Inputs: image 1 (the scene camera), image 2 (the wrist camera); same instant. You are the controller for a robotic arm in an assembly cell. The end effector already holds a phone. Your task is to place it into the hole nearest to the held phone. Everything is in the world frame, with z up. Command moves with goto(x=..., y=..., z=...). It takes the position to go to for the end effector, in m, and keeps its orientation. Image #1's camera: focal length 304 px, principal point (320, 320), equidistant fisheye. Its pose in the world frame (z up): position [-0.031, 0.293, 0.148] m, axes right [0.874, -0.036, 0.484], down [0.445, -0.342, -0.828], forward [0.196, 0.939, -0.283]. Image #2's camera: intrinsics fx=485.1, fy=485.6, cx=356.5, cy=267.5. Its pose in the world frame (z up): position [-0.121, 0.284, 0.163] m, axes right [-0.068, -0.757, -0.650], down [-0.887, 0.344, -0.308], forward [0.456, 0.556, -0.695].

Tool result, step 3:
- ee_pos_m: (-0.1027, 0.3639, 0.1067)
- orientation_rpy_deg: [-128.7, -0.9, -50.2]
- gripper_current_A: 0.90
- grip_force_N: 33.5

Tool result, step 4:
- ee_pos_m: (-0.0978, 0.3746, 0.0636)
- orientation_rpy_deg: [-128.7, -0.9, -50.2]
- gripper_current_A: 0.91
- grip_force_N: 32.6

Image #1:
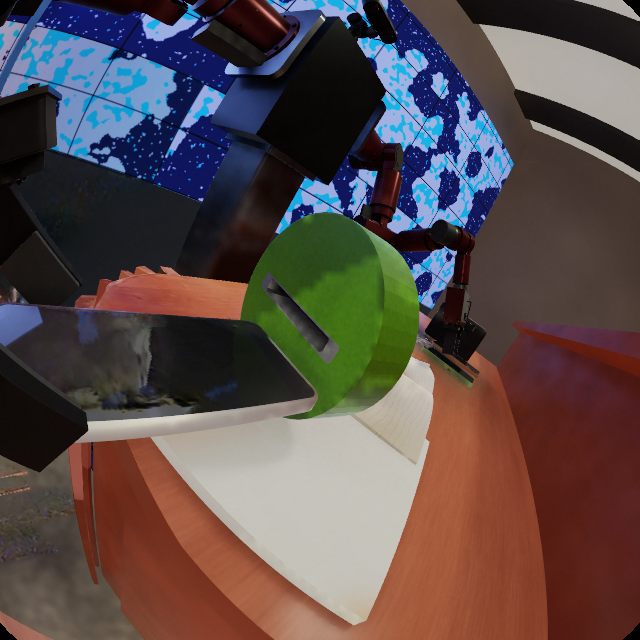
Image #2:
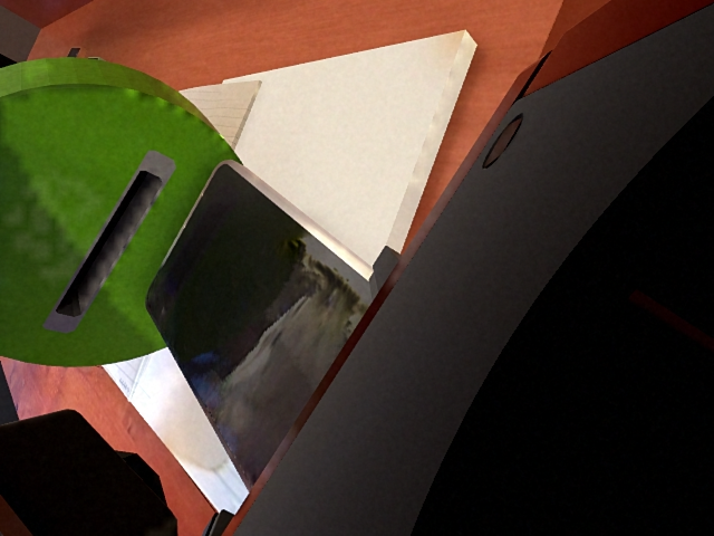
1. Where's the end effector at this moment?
(-0.0978, 0.3746, 0.0636)

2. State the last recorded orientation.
[-128.7, -0.9, -50.2]
